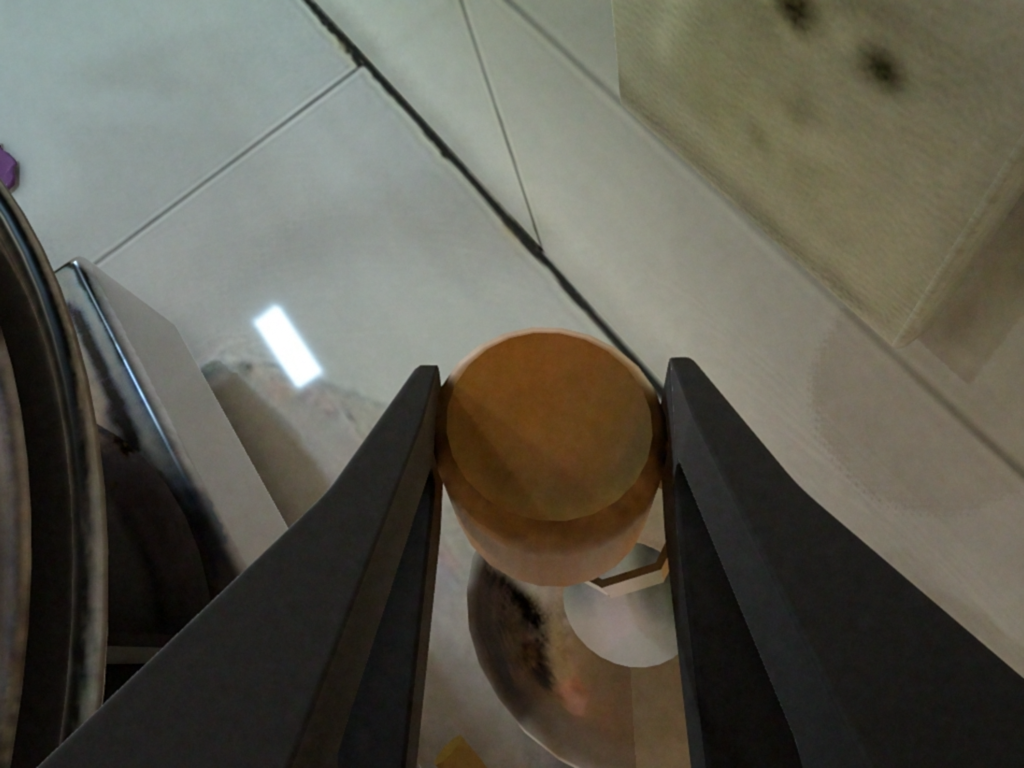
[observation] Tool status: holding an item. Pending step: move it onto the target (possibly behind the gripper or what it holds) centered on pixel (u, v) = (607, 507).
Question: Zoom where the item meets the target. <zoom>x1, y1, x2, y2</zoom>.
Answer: <zoom>260, 280, 730, 750</zoom>
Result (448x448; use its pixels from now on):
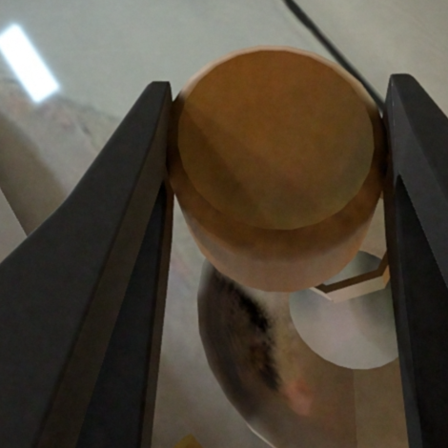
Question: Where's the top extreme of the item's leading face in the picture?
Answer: (274, 113)
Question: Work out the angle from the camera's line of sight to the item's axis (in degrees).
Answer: 18.9 degrees
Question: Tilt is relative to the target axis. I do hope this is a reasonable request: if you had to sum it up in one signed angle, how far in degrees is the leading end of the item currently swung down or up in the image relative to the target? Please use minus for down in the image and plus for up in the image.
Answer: -7.0°
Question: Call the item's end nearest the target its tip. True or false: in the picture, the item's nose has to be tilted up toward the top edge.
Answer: True
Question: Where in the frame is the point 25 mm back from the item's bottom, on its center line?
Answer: (284, 144)
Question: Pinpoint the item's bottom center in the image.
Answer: (276, 198)
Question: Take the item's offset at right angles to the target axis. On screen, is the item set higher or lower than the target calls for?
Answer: higher
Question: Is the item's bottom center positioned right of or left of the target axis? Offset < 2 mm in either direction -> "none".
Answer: Left
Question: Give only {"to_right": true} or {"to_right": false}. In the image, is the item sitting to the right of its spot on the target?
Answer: {"to_right": false}
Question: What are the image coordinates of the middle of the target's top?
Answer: (330, 216)
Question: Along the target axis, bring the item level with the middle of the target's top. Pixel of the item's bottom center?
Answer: (285, 210)
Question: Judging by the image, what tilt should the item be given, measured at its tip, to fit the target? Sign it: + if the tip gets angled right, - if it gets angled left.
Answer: 11.3°
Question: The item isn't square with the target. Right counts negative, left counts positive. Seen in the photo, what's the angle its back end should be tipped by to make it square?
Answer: 11.3°
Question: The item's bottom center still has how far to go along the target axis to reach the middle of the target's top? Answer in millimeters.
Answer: Unclear from nearly end-on: probably 8 to 23 mm. A side view would settle it.
